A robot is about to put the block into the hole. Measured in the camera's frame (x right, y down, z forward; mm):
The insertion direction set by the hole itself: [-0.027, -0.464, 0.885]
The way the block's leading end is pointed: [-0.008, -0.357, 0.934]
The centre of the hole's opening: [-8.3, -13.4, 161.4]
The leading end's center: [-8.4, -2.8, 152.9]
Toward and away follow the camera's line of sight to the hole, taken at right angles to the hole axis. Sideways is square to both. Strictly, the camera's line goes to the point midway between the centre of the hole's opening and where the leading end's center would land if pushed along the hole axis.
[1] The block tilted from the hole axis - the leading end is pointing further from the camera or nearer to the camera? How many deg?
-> further, 7°
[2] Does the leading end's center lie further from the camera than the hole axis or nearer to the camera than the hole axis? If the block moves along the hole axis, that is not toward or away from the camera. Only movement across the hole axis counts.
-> further
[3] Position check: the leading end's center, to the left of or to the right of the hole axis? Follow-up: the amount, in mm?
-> 0 mm
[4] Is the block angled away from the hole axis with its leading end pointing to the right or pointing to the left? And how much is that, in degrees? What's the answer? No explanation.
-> right, 2°
